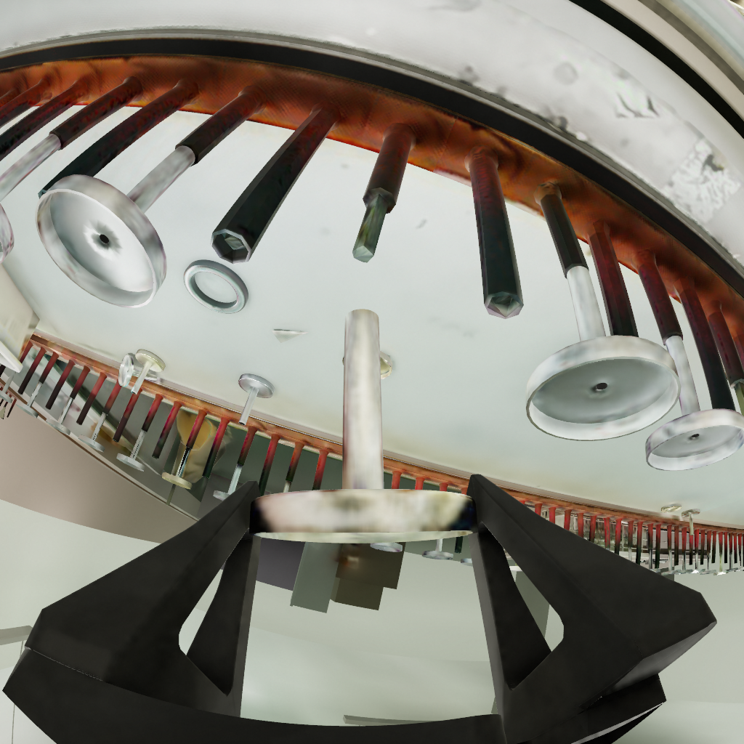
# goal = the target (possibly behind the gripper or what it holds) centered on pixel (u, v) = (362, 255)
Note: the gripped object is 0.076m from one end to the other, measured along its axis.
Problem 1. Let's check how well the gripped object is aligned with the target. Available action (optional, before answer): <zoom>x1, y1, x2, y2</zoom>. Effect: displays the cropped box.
<zoom>250, 190, 480, 420</zoom>
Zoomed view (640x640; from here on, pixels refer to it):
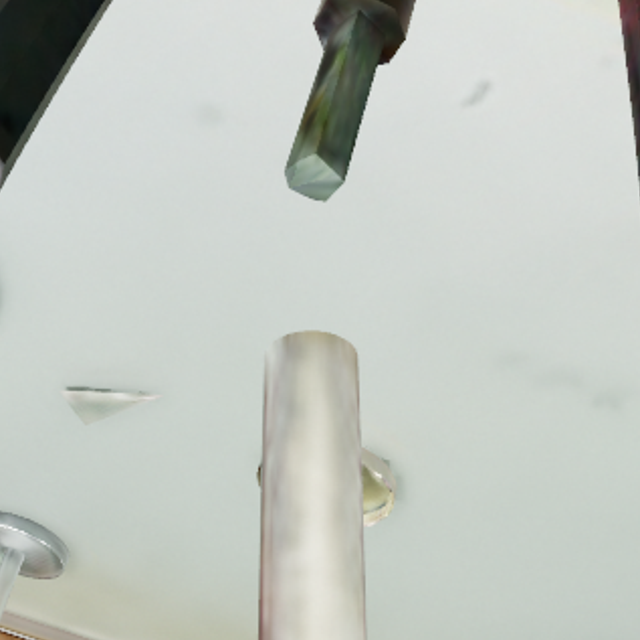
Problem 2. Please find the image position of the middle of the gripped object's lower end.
[311, 359]
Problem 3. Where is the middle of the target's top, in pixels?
[312, 181]
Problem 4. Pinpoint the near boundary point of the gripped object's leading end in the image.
[321, 331]
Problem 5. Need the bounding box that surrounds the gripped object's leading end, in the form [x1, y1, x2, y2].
[263, 330, 357, 385]
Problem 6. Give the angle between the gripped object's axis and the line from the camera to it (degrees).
54°
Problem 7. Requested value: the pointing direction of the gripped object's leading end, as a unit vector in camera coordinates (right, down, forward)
[-0.02, -0.88, 0.47]
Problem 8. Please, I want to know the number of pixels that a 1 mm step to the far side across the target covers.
5.1
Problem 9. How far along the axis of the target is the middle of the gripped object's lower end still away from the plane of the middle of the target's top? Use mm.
27 mm
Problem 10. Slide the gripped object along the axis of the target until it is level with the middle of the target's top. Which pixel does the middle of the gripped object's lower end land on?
[351, 220]
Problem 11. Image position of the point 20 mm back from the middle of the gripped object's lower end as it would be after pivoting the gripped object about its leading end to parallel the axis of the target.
[274, 484]
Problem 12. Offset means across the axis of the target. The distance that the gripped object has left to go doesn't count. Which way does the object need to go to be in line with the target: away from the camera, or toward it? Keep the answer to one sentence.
It needs to go toward the camera.
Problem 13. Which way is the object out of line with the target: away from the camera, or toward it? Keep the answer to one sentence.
It is out of line away from the camera.
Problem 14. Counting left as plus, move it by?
7 mm
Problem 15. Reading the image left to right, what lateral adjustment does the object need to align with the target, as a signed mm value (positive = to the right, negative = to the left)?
-7 mm
